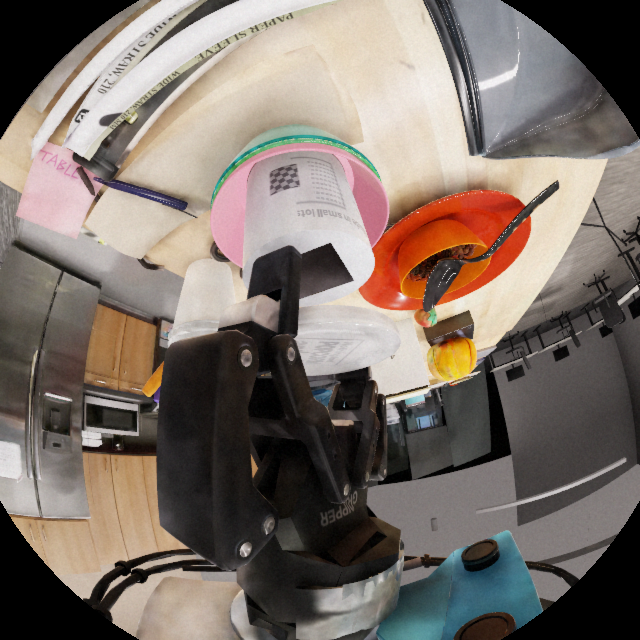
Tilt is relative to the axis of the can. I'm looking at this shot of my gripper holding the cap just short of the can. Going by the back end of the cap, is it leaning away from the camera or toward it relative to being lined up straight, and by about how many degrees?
Toward the camera, 2°
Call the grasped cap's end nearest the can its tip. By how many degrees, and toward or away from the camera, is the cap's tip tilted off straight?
2 degrees, away from the camera.
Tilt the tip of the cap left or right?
Left
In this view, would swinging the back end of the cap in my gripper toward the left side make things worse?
Yes
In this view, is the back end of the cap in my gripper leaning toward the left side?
Yes
